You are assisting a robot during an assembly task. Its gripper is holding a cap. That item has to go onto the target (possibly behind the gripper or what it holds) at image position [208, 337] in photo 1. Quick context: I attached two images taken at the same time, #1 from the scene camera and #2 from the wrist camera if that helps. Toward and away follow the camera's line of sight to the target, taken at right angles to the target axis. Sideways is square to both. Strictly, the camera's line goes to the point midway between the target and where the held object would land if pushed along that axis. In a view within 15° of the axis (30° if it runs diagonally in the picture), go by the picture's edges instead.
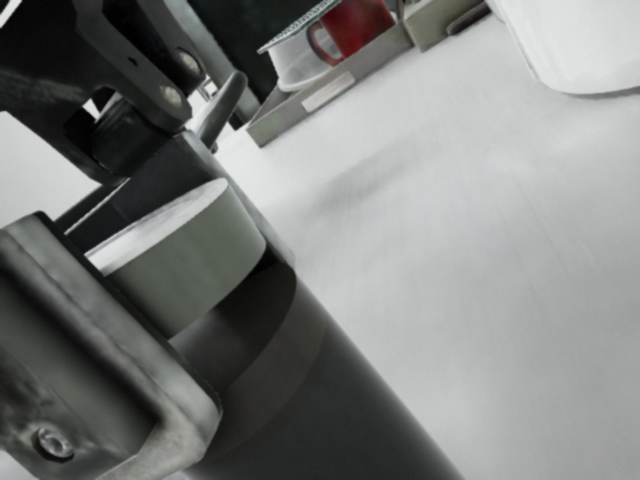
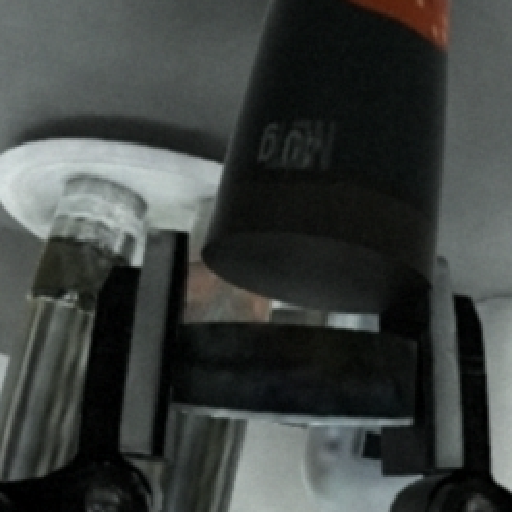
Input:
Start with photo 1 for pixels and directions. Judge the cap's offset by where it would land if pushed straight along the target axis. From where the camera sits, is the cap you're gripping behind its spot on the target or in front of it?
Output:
In front

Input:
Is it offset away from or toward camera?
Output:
Toward

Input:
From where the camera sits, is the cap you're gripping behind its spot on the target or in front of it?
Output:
In front

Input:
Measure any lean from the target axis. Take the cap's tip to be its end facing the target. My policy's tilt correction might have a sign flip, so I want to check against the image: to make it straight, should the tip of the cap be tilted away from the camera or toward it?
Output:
The tip should be tilted away from the camera.

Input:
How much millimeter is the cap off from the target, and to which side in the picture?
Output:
0.8 mm to the left

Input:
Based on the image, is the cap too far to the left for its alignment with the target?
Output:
Yes

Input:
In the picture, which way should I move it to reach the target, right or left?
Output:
right

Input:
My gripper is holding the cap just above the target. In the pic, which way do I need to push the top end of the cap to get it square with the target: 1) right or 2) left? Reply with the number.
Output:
2

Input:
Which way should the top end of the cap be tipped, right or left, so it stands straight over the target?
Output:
It should be tipped left.
